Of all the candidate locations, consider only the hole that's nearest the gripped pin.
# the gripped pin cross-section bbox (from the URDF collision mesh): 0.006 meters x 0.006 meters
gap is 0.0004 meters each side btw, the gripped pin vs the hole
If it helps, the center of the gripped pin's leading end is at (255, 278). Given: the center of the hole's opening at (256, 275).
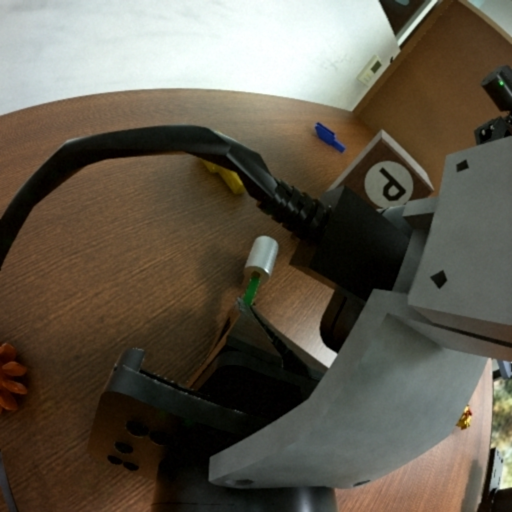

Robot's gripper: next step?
Swing the gripped pin's rear end 5.1° toward the camera, pivoting on its leading end. Roll it 12.2° clockwise, as seen from its rear end. Move the gripped pin 0.0033 m toward the camera. Then slide it straight in.
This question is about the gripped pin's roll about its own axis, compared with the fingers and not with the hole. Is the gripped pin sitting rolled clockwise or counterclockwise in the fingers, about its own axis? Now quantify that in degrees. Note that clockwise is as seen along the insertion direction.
Hard to tell from this view: somewhere between 1.0° clockwise and 41.0° counterclockwise. I'd look again from closer, or from another side.
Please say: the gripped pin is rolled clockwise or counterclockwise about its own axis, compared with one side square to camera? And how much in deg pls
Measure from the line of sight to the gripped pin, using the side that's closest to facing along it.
Hard to tell from this view: somewhere between 19.0° clockwise and 23.0° counterclockwise. I'd look again from closer, or from another side.
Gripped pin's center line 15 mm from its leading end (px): (248, 296)
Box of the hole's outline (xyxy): [249, 270, 263, 279]
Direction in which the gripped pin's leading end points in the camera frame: [0.29, -0.74, 0.61]
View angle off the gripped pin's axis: 57.2°
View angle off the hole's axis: 51.4°
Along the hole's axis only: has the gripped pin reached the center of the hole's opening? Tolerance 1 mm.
Yes
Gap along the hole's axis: 0.0002 m
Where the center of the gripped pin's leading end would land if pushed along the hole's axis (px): (255, 278)
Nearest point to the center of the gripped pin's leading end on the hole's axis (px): (256, 275)
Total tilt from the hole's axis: 5.3°
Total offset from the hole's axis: 0.0033 m
